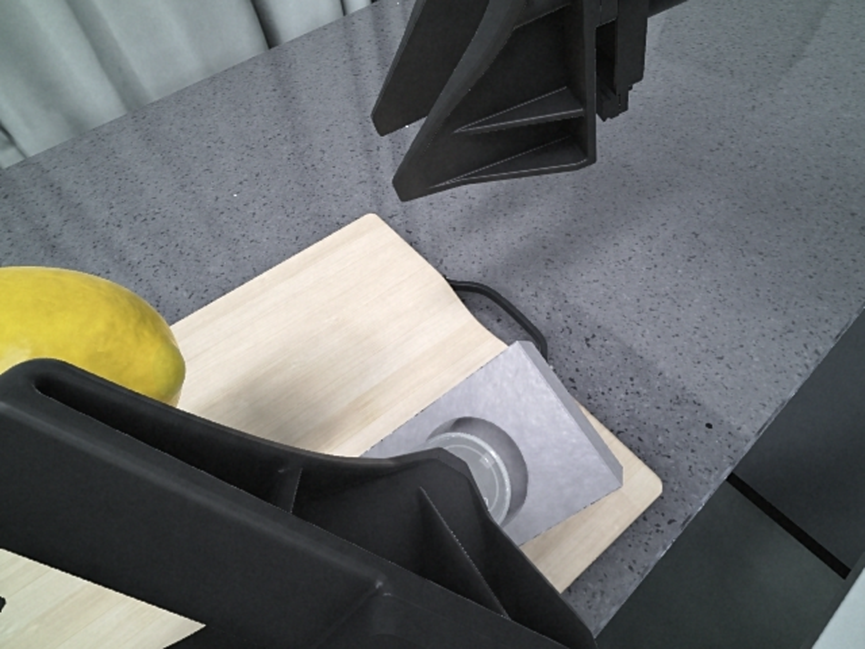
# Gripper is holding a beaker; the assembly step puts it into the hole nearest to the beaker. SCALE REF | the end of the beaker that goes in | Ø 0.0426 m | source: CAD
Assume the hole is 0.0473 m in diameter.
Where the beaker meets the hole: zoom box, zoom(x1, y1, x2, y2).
zoom(350, 320, 590, 560)
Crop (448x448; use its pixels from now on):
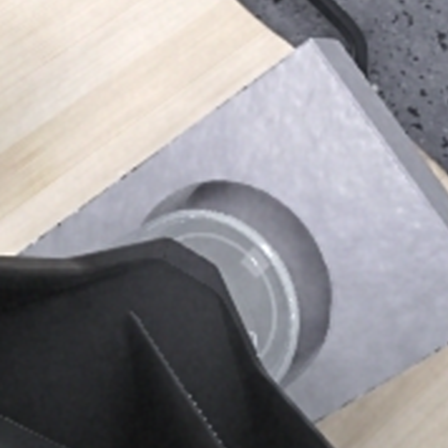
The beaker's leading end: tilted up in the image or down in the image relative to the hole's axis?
up
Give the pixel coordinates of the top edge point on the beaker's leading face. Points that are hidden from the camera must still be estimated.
(207, 208)
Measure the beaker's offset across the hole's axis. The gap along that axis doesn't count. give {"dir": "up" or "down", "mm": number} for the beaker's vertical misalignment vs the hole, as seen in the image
{"dir": "down", "mm": 2.5}
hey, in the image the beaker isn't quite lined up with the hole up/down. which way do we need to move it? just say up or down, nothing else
up
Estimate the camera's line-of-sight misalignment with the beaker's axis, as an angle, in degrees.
29
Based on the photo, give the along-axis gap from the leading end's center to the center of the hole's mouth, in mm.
3.4
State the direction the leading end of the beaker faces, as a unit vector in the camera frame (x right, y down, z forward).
[0.44, -0.01, 0.90]
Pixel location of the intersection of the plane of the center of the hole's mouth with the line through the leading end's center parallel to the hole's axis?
(214, 299)
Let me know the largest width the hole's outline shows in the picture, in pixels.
224
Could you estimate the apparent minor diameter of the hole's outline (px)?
198
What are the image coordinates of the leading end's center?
(209, 303)
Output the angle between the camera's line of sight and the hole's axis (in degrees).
22
